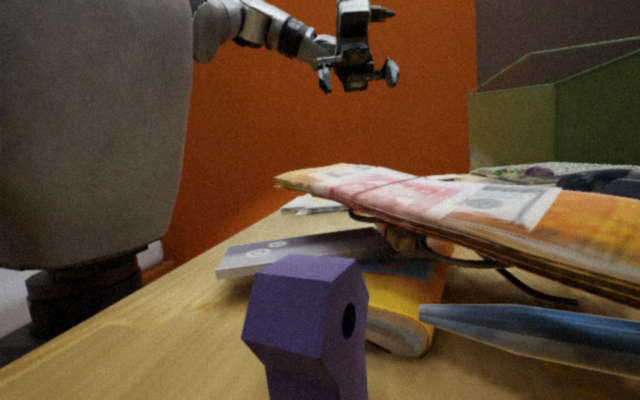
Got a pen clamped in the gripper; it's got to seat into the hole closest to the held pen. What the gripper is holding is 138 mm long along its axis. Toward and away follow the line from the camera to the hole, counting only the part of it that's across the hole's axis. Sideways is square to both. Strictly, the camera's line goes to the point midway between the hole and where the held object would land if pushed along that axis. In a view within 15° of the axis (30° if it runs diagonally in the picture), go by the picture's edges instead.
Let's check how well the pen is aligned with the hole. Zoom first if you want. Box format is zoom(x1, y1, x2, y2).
zoom(280, 80, 600, 400)
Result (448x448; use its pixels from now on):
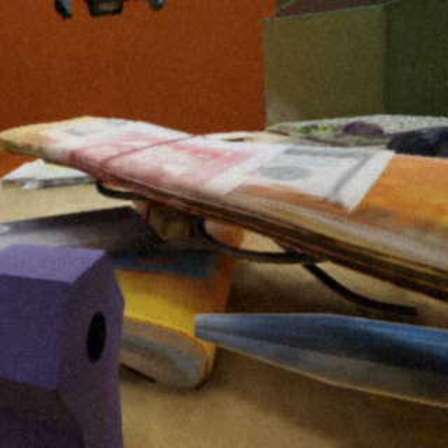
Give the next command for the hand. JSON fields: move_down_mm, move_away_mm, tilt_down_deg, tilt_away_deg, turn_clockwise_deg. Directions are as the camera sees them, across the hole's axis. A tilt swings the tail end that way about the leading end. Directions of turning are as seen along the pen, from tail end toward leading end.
{"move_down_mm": 4.7, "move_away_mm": -1.1, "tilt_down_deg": 0, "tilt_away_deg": -1, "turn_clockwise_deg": 0}
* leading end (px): [195, 325]
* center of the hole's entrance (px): [96, 337]
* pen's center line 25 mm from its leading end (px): [374, 353]
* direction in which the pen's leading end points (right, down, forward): [-0.88, 0.01, 0.47]
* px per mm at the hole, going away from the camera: 2.0
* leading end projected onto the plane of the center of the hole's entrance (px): [102, 311]
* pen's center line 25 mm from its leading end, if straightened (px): [375, 352]
